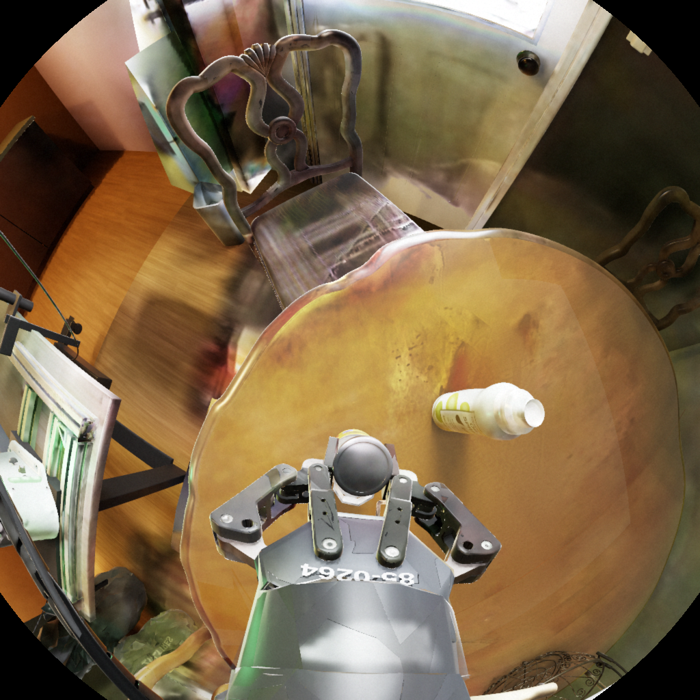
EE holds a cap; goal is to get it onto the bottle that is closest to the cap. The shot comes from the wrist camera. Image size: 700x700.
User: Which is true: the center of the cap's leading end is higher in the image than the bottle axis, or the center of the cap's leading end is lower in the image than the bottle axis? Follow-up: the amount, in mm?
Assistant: higher, 18.5 mm
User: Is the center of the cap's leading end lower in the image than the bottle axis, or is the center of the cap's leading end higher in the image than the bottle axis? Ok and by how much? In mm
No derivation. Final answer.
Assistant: higher, 18.5 mm
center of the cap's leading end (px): (361, 462)
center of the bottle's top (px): (355, 486)
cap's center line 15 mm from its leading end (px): (362, 466)
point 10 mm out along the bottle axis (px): (355, 489)
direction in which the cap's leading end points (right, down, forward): [0.01, 0.20, 0.98]
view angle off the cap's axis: 11 degrees
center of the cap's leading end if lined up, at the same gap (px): (355, 489)
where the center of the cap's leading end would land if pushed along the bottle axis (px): (361, 459)
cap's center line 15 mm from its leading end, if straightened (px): (362, 466)
